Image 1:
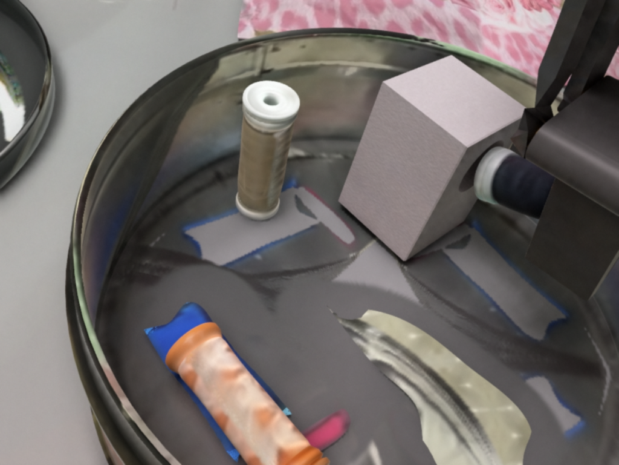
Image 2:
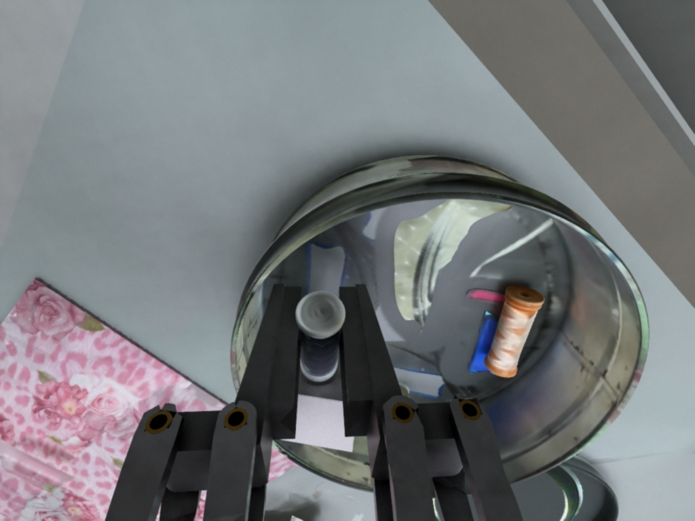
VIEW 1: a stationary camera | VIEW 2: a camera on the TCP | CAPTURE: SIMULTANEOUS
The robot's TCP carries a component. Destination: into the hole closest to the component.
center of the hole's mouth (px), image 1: (481, 166)
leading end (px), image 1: (490, 173)
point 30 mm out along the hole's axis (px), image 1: (548, 219)
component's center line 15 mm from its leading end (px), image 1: (526, 185)
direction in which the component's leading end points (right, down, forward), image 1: [-0.62, -0.34, 0.71]
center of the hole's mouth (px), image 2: (319, 368)
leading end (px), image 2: (319, 363)
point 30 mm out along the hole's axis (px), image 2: (319, 324)
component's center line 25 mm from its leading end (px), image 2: (319, 344)
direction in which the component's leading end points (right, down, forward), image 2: [-0.08, 0.60, 0.79]
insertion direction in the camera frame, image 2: [-0.05, 0.89, 0.45]
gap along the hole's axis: 4 mm
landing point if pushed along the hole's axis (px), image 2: (319, 368)
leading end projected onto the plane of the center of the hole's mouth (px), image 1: (481, 166)
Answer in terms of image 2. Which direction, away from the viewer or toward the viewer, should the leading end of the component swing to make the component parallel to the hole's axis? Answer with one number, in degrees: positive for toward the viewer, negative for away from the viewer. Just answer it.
26
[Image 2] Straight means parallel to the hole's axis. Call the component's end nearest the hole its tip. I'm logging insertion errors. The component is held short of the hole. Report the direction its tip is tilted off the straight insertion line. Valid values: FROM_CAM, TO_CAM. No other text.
FROM_CAM
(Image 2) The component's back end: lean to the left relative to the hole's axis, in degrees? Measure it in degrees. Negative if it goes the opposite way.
0
